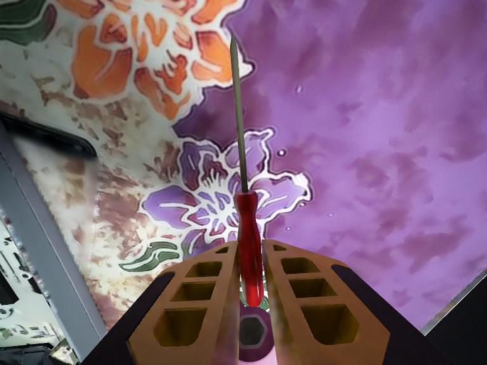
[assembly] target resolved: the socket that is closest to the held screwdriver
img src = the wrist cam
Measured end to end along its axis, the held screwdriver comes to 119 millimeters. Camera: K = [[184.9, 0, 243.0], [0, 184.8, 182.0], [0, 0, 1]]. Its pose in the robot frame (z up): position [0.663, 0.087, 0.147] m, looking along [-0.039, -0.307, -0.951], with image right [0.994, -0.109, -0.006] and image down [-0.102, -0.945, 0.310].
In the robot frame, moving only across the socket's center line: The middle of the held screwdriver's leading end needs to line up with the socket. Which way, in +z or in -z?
+z
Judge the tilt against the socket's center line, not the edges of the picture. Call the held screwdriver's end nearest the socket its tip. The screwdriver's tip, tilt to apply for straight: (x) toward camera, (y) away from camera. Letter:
y
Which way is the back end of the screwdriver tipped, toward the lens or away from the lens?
Away from the lens
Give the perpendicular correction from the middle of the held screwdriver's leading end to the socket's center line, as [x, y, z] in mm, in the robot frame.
[-3.5, 0.0, 1.6]
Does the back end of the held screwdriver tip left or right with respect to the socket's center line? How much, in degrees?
right, 1.2°
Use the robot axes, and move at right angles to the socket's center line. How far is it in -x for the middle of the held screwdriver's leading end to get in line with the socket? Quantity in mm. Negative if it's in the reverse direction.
3.5
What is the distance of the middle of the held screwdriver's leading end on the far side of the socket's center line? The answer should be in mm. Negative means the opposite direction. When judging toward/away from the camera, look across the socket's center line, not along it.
1.4
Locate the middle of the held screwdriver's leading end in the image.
(253, 301)
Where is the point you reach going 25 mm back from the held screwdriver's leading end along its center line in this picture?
(250, 257)
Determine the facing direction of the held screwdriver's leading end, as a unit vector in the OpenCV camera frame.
[0.08, 0.97, 0.22]
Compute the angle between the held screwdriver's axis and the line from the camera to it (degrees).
44.6°
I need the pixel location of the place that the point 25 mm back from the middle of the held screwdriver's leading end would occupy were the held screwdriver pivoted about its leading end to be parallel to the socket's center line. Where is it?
(249, 261)
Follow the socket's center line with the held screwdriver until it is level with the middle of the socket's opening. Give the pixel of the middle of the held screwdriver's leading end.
(256, 326)
